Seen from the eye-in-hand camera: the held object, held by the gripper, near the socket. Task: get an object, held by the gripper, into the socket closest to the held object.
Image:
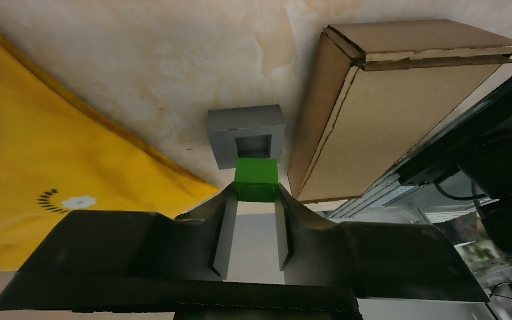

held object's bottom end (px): (256, 169)
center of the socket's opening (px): (253, 148)
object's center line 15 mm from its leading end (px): (256, 185)
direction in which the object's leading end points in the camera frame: [0.04, -0.78, 0.62]
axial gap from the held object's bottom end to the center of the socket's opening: 27 mm
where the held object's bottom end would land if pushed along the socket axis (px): (253, 146)
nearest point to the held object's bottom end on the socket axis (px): (256, 171)
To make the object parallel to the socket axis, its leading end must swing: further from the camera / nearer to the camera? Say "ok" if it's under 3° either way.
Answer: ok
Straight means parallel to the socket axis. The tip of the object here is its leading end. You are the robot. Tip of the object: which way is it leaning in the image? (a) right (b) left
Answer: a
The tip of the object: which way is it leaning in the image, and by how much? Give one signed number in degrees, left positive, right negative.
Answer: -8°
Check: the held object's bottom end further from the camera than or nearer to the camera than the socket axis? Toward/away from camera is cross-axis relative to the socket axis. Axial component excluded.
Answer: nearer
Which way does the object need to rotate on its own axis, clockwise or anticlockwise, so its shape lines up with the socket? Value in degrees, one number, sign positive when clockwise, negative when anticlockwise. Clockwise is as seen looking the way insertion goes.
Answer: -2
